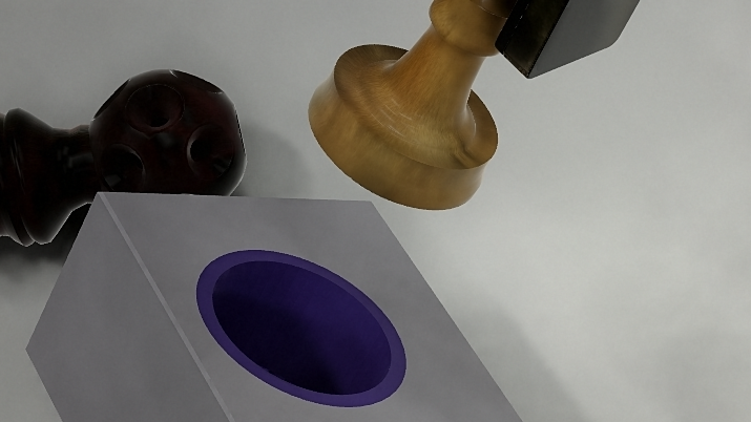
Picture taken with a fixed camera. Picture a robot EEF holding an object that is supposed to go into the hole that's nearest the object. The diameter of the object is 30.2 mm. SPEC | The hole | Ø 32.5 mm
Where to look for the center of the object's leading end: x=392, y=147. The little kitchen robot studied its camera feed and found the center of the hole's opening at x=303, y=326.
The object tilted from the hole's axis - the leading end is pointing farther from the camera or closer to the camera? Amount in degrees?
4.8° farther
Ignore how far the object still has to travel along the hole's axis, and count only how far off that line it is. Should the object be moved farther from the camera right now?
No
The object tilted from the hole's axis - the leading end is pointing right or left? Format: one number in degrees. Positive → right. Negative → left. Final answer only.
-1.5
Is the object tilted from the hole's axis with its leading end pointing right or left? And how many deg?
1.5° left
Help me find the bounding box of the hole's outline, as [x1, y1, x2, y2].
[212, 260, 391, 394]
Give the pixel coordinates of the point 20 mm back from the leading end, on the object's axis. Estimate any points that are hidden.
x=447, y=54
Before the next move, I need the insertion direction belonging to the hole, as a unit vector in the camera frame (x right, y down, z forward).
[-0.45, 0.73, 0.51]
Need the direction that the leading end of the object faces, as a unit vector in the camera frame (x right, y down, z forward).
[-0.46, 0.67, 0.58]
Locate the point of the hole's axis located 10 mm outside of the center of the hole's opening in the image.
x=327, y=282
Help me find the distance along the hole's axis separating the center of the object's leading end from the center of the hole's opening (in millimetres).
35.8
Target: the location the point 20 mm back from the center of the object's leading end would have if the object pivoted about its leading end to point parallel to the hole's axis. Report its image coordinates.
x=446, y=48
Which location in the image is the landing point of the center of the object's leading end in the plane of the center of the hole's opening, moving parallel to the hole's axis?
x=303, y=309
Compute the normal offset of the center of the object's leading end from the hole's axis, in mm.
4.5
